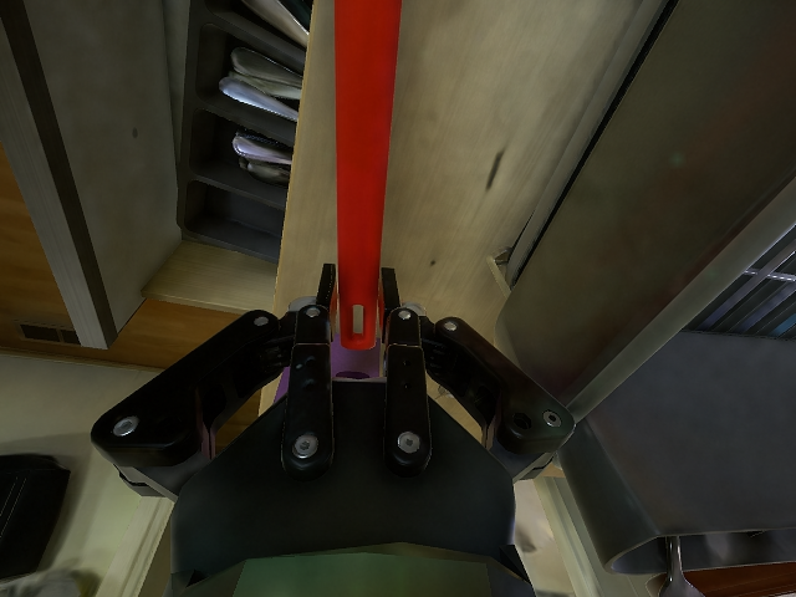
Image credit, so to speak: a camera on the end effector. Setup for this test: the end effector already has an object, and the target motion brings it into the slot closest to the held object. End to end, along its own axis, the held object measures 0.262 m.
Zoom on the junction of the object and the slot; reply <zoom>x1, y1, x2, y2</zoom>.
<zoom>230, 230, 460, 460</zoom>
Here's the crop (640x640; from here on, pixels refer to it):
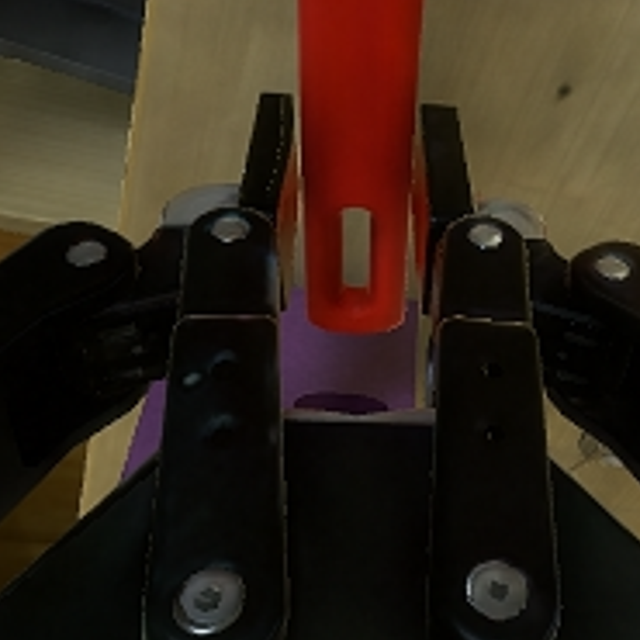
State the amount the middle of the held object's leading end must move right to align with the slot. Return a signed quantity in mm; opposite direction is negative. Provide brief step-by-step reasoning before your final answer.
Leading end at (354, 323), slot at (341, 410)
Gap along the axis ≈ 32.3 mm
Pushed straight in, it lands at (344, 412)
Its miss has a component of 3.3 px right
Scale that way ≈ 4.12 px/mm
Offset = 3.3 / 4.12 = 0.8 mm
Answer: -0.8
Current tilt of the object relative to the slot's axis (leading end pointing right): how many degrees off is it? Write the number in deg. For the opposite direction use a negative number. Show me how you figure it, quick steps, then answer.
Leading end at (354, 323)
50 mm back along its center line: (360, 142)
If it were straight, that would be at (376, 143)
The difference has a component of 15.8 px left
At about 5.41 px/mm, that's 15.8 / 5.41 = 2.9 mm
Its tail end leans asin(2.9 / 50) = 3° that way, so its leading end points right
Answer: 3
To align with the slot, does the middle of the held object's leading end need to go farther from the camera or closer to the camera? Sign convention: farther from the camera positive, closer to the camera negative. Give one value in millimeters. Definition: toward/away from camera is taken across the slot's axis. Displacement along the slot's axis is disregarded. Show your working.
Leading end at (354, 323), slot at (341, 410)
Gap along the axis ≈ 32.3 mm
Pushed straight in, it lands at (344, 412)
Its miss has a component of 1.5 px closer to the camera
Scale that way ≈ 3.41 px/mm
Offset = 1.5 / 3.41 = 0.4 mm
Answer: 0.4
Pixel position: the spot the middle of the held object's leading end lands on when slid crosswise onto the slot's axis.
(351, 321)
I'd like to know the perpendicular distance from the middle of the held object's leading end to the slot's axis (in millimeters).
0.9 mm
